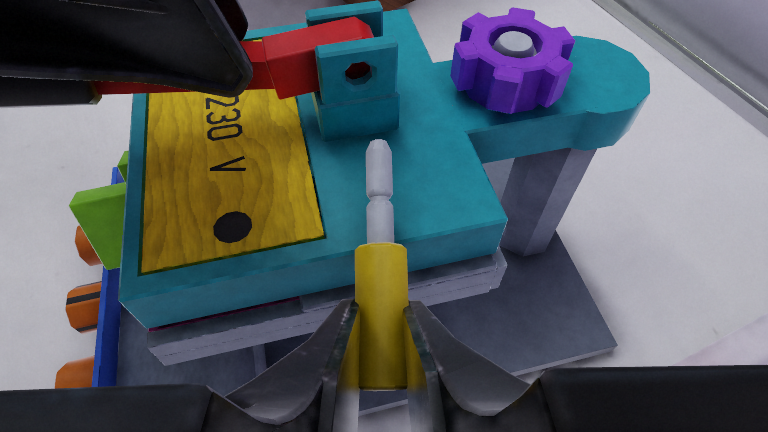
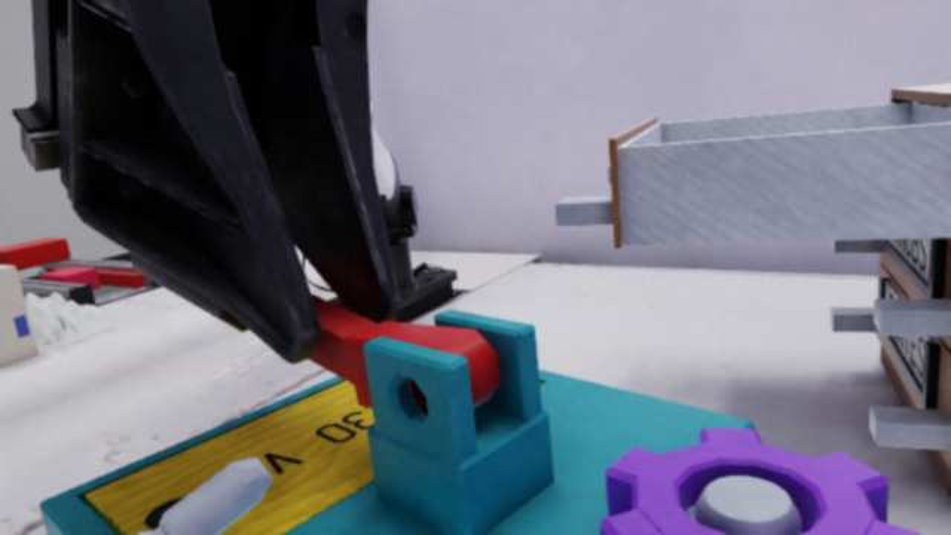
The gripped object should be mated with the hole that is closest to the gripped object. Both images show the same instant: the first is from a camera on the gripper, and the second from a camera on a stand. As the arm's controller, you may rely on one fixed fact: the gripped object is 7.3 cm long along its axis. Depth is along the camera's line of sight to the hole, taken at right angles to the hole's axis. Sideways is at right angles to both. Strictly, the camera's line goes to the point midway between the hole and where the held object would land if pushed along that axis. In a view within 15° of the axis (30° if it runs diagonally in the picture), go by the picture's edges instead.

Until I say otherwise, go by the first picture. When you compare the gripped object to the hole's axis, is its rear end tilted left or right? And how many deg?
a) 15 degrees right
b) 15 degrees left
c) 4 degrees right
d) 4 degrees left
b

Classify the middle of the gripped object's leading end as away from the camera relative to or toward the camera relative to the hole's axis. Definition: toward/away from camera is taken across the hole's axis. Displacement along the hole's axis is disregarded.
toward

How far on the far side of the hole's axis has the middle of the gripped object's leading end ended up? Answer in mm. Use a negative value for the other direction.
-1

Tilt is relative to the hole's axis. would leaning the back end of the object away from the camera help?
no

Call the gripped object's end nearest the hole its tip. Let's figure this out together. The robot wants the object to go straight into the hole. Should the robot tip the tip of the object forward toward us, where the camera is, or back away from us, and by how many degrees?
Back away from us, 18 degrees.
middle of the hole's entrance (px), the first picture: (359, 76)
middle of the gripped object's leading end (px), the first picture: (378, 142)
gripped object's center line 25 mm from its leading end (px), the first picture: (380, 219)
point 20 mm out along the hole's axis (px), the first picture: (371, 115)
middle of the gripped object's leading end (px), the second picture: (264, 467)
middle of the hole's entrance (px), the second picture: (408, 402)
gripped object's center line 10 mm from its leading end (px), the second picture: (214, 505)
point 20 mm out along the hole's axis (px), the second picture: (328, 442)
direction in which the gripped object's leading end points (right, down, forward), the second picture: [0.73, -0.54, 0.41]
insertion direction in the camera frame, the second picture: [0.69, -0.24, 0.68]
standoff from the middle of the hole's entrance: 33 mm
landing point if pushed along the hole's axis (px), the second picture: (405, 398)
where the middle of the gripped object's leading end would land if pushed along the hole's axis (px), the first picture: (357, 74)
